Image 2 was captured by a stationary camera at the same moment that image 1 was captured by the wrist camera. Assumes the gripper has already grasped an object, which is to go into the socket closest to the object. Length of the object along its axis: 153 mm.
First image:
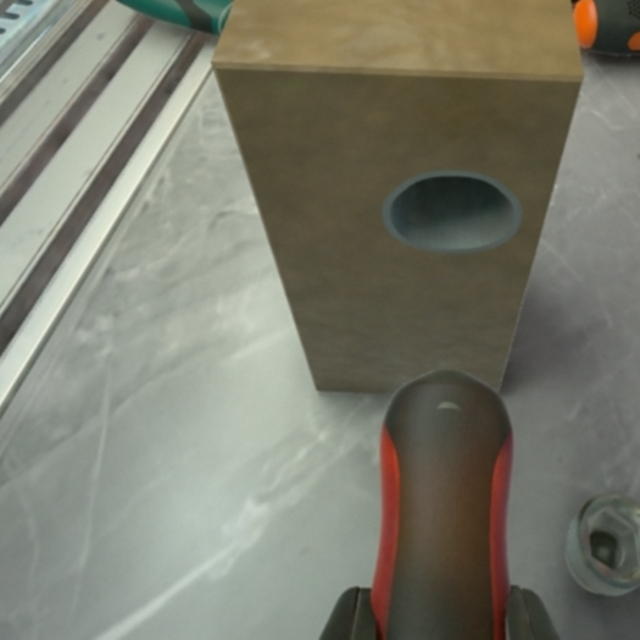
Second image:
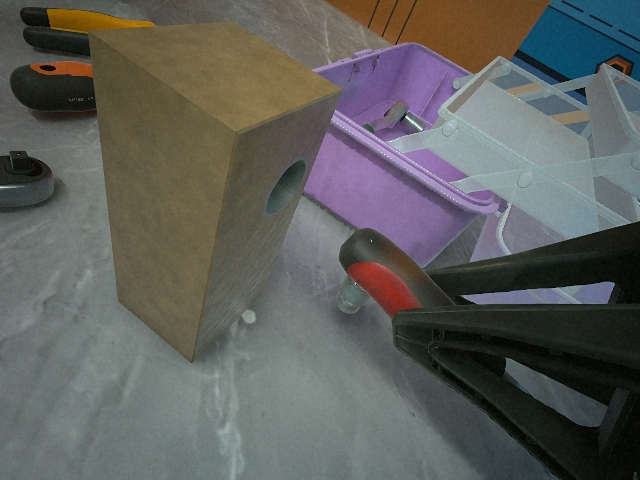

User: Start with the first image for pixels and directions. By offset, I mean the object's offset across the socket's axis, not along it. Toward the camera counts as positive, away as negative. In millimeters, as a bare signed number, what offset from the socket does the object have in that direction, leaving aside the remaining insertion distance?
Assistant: -2.5
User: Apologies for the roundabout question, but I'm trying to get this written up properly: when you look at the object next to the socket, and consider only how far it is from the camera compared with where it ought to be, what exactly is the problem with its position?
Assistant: It's too far from the camera
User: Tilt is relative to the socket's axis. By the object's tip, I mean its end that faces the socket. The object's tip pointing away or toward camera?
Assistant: toward
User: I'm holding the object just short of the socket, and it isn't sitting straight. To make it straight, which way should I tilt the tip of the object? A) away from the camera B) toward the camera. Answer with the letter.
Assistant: A
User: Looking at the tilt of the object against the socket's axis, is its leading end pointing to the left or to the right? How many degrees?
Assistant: Right, 1°
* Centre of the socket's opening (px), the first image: [452, 216]
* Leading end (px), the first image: [449, 374]
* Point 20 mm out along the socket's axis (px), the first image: [451, 316]
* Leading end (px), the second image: [348, 237]
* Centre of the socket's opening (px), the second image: [286, 187]
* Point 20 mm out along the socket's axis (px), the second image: [331, 218]
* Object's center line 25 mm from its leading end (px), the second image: [399, 287]
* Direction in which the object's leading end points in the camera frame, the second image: [-0.71, -0.70, 0.04]
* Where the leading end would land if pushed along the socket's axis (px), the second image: [285, 192]
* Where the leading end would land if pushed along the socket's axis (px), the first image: [451, 223]
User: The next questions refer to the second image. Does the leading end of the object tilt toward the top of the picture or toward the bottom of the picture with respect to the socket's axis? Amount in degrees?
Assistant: Up, 10°
